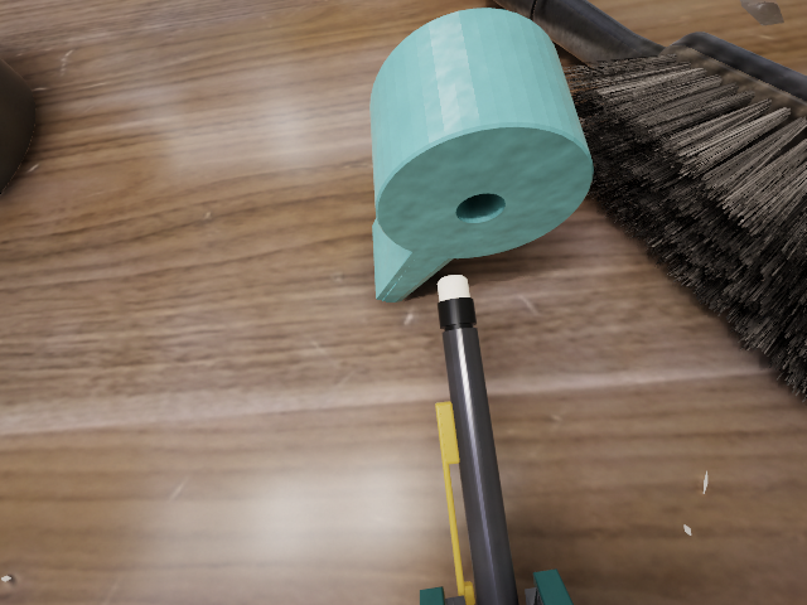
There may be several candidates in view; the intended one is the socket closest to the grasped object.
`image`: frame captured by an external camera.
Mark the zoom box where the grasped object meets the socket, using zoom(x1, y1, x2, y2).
zoom(330, 130, 590, 390)
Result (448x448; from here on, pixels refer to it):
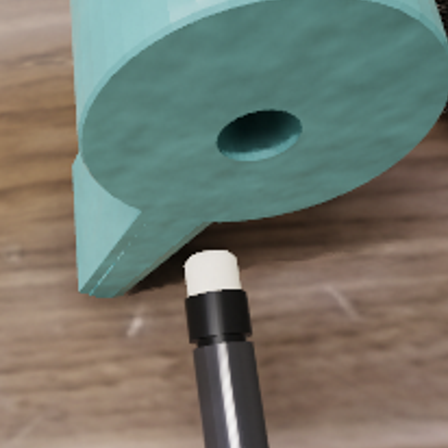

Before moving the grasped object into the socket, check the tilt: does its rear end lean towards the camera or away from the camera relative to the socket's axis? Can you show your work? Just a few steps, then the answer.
If it were straight, the grasped object would be seen about 66° from end-on
It's seen about 75° from end-on
Its rear end leans 75 - 66 = 9° away from the camera, so its leading end points towards the camera
Answer: away

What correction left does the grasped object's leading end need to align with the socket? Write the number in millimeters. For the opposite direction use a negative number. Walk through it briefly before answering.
Leading end at [209, 256], socket at [258, 136]
Gap along the axis ≈ 15.8 mm
Pushed straight in, it lands at [194, 144]
Its miss has a component of 64.7 px left
Scale that way ≈ 7.98 px/mm
Offset = 64.7 / 7.98 = 8.1 mm
Answer: -8.1

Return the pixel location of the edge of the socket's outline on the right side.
[302, 128]

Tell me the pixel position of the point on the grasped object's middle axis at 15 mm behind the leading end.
[227, 381]

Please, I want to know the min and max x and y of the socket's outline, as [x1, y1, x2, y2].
[216, 109, 302, 160]

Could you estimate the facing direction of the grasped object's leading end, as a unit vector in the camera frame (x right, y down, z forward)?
[-0.11, -0.97, 0.21]

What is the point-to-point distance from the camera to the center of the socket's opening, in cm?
8.8 cm
